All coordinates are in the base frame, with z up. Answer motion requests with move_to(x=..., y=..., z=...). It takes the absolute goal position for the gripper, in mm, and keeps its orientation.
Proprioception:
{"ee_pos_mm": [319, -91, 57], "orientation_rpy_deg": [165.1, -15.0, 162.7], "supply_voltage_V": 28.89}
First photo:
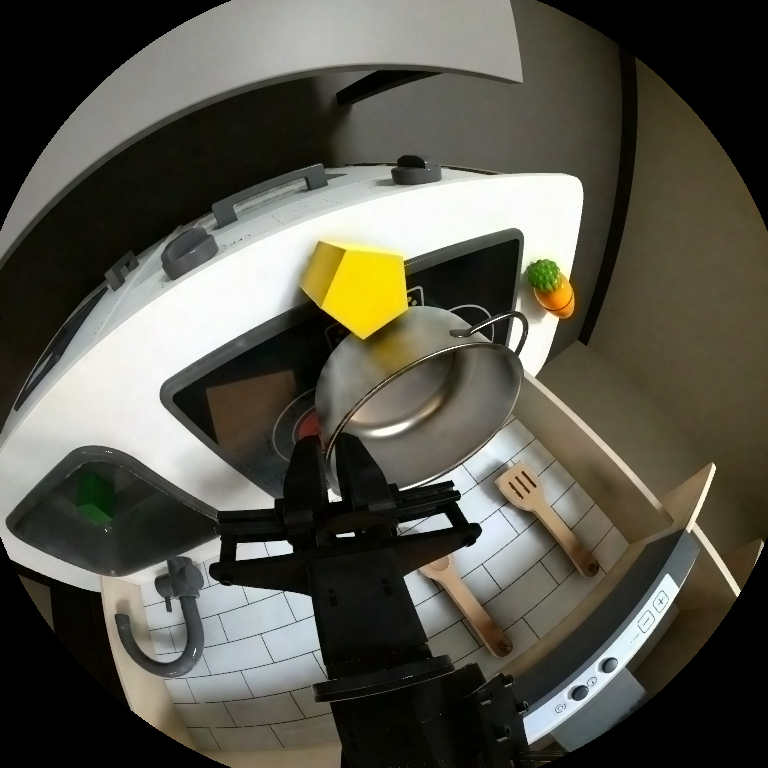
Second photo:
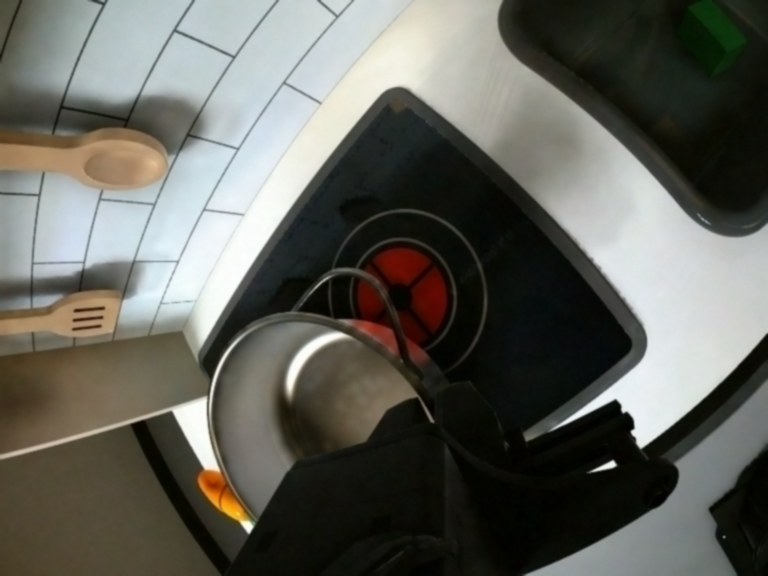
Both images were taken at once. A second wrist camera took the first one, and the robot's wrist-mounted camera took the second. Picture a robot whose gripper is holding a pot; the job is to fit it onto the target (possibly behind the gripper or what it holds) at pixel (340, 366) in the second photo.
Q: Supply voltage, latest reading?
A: 28.89 V
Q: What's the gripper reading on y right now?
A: -91
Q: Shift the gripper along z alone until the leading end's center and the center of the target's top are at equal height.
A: move_to(x=319, y=-91, z=39)
